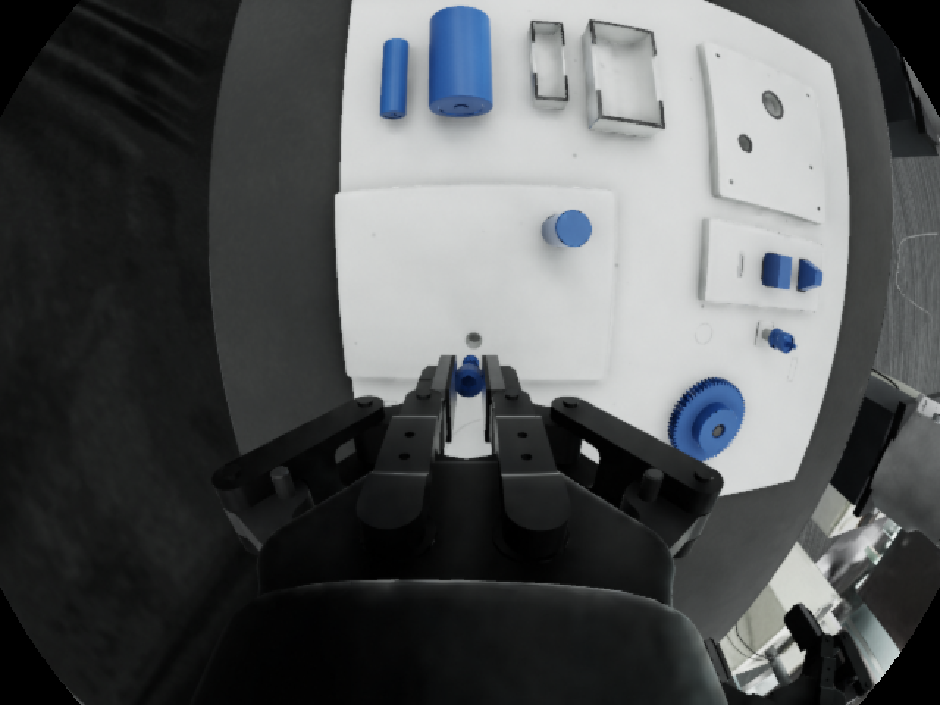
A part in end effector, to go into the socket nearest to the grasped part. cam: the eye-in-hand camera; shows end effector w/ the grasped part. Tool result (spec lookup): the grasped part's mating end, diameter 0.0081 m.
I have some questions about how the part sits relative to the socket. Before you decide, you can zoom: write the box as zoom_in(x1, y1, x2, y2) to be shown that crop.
zoom_in(380, 260, 530, 410)
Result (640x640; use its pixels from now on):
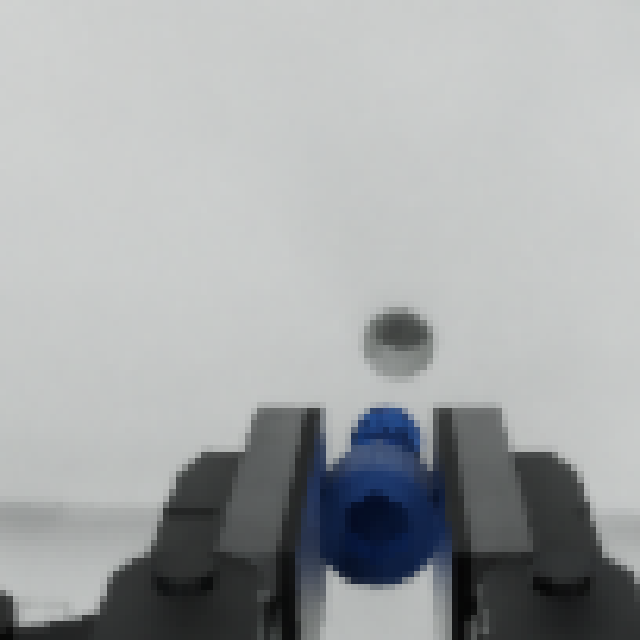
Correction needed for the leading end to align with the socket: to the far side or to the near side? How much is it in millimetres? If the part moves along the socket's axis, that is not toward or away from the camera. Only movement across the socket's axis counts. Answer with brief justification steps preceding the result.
Leading end at [387, 439], socket at [397, 345]
Gap along the axis ≈ 20.2 mm
Pushed straight in, it lands at [395, 388]
Its miss has a component of 43.2 px to the far side
Scale that way ≈ 7.59 px/mm
Offset = 43.2 / 7.59 = 5.7 mm
=> near side, 5.7 mm
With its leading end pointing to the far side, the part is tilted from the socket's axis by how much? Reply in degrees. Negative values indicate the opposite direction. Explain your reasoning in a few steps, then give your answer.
Leading end at [387, 439]
20 mm back along its center line: [380, 500]
If it were straight, that would be at [377, 502]
The difference has a component of 2.2 px to the near side
At about 9.1 px/mm, that's 2.2 / 9.1 = 0.2 mm
Its back end leans asin(0.2 / 20) = 1° that way, so its leading end points to the far side
=> 1
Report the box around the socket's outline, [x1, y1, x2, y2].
[362, 311, 433, 380]
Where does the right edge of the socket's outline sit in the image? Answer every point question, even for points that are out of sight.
[433, 351]
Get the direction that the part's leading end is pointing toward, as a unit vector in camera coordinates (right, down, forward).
[0.04, -0.28, 0.96]
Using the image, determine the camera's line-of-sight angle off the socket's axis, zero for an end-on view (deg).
15 degrees
